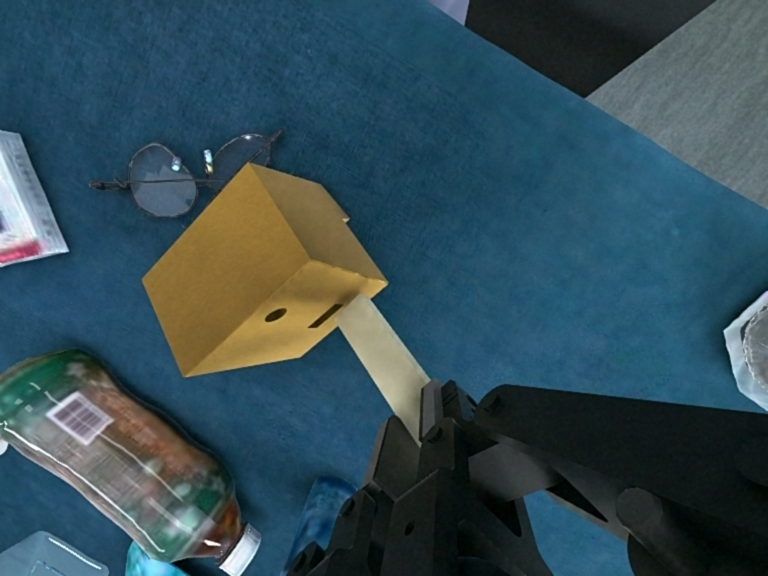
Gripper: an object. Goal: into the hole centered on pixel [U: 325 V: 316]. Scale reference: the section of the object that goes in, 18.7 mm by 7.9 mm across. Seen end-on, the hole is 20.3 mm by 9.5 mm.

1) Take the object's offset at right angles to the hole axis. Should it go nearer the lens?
No
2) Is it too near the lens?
Yes
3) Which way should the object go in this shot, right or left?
It should go left.
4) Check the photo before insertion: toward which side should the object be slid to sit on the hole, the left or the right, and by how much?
The left, 13.0 mm
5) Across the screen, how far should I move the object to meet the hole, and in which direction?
13.0 mm to the left
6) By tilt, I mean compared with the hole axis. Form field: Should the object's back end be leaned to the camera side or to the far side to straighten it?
The back end should be leaned 10° to the far side.
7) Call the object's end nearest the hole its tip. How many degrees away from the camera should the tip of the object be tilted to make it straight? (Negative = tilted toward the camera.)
-10°
